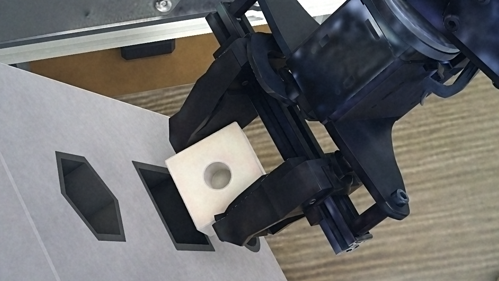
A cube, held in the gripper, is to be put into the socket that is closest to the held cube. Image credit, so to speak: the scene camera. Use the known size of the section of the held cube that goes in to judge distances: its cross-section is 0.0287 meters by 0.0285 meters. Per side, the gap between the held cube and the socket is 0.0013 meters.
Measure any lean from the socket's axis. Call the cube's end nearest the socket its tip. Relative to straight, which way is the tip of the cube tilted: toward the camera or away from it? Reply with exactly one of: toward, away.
toward
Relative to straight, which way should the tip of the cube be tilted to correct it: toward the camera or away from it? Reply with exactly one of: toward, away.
away
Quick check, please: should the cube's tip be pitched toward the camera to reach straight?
No
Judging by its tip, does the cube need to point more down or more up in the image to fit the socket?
down
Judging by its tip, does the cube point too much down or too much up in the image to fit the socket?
up
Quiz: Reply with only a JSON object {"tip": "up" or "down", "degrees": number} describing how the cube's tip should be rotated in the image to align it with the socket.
{"tip": "down", "degrees": 4.2}
